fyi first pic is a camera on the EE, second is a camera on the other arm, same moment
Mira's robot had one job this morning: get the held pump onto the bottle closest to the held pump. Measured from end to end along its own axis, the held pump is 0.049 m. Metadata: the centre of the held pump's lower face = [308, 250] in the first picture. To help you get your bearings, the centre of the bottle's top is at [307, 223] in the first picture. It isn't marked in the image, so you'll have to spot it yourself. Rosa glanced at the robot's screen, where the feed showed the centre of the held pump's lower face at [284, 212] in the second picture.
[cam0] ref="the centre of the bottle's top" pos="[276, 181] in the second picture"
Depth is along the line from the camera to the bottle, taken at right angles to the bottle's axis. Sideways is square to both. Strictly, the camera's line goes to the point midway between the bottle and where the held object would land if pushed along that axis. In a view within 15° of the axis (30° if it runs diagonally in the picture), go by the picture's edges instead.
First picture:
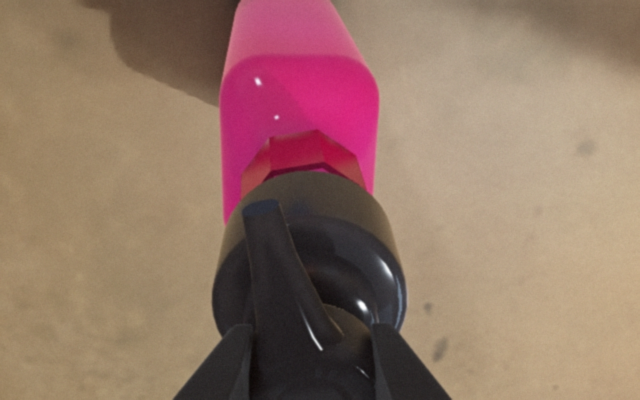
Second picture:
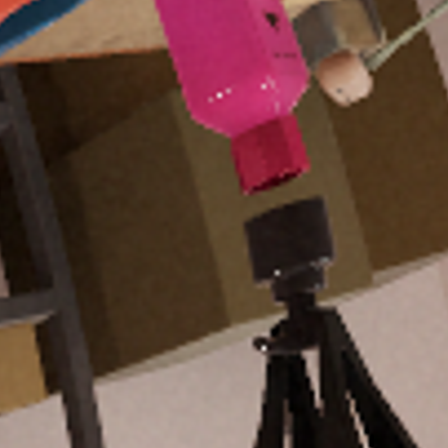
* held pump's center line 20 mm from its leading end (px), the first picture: [310, 302]
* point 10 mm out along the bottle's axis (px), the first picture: [310, 245]
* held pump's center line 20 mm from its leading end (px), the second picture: [294, 267]
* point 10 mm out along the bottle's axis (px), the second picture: [284, 208]
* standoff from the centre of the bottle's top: 11.3 mm
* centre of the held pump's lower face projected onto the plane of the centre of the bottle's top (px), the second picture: [275, 181]
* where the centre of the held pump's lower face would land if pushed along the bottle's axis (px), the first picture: [305, 224]

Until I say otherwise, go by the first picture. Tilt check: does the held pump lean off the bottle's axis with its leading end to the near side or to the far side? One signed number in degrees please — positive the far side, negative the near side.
3

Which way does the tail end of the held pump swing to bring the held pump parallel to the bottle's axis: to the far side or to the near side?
far side

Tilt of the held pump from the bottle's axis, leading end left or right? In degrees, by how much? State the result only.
2 degrees right

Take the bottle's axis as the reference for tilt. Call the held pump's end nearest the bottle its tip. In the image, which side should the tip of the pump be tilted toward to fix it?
Left

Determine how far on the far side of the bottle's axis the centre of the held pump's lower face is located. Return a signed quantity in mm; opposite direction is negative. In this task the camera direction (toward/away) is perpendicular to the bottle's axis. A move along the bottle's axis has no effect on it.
0.3

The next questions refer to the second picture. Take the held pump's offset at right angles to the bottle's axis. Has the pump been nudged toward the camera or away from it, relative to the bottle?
Away from it

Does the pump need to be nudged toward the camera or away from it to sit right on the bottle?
Toward it
